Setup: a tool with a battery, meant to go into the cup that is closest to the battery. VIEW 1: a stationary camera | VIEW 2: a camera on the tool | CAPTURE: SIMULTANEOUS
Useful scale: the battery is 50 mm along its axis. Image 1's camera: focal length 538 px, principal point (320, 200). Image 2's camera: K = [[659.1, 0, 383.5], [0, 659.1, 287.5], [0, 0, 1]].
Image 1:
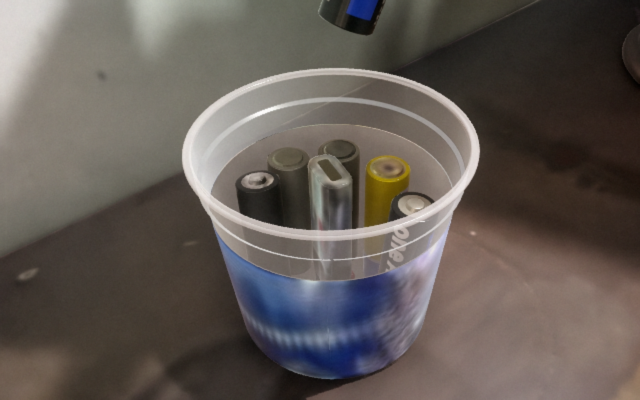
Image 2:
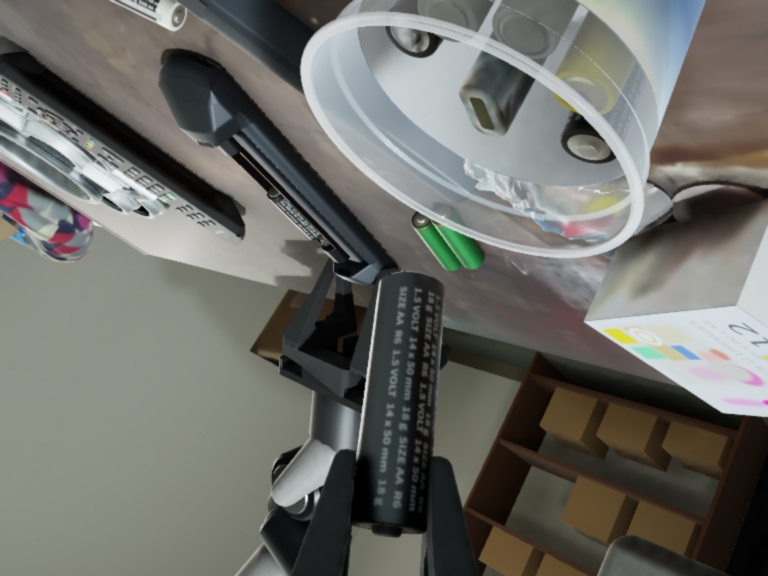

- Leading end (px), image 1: (344, 25)
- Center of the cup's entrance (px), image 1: (329, 135)
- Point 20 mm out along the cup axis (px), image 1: (327, 69)
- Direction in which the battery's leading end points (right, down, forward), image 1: [-0.34, 0.81, 0.48]
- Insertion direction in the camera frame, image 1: [0.03, 0.76, 0.65]
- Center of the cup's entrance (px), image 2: (459, 158)
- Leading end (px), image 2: (412, 284)
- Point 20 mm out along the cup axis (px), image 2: (418, 232)
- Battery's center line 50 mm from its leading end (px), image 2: (386, 535)
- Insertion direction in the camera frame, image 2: [0.47, -0.85, 0.25]
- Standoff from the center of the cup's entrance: 31.4 mm
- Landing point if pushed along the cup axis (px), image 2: (476, 165)
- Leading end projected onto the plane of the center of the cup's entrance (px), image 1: (344, 133)

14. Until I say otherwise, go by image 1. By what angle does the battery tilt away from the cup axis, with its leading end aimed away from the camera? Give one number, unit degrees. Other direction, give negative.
-10

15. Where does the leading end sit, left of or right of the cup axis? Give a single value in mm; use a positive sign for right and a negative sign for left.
4.3

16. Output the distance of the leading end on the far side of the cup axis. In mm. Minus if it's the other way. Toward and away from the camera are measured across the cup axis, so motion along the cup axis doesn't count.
0.5

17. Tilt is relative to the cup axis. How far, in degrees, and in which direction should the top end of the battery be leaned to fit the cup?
21° to the left

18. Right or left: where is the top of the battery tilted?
right

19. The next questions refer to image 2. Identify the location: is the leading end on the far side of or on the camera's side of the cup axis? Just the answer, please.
Camera's side
